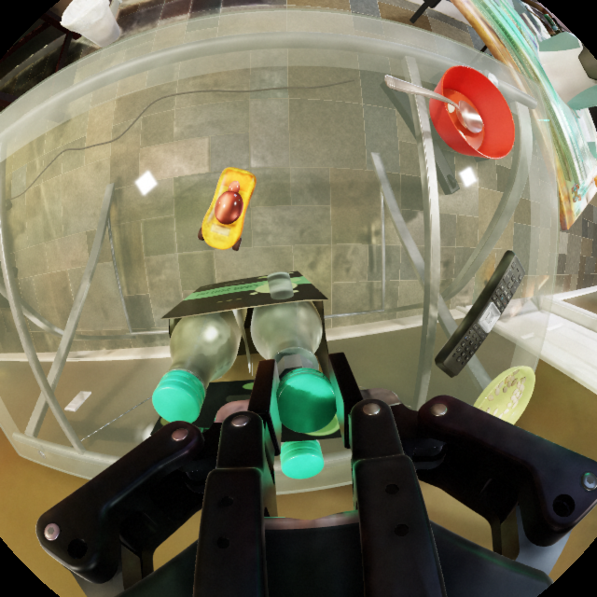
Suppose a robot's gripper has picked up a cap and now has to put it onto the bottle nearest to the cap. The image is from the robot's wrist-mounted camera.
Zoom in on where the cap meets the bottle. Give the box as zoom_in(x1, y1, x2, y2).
zoom_in(250, 350, 350, 450)
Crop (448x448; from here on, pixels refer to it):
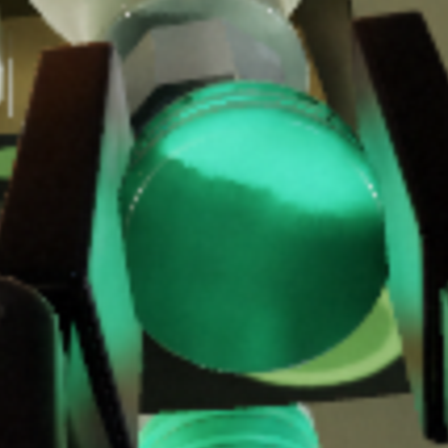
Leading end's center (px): [246, 202]
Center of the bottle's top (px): [209, 155]
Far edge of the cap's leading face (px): [268, 316]
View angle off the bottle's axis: 35 degrees
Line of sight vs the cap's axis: 16 degrees
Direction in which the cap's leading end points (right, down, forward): [-0.01, 0.09, 1.00]
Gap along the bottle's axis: 6 mm
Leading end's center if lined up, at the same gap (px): [216, 189]
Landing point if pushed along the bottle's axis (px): [238, 168]
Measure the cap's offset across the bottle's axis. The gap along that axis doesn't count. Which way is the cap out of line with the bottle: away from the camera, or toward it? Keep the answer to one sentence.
It is out of line away from the camera.
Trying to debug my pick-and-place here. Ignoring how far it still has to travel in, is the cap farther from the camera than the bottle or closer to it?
Farther
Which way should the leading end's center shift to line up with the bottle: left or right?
Left
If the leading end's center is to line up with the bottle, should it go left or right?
Left
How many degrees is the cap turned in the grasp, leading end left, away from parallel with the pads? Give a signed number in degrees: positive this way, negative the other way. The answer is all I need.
2
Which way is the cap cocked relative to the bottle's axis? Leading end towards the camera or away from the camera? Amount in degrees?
21 degrees away
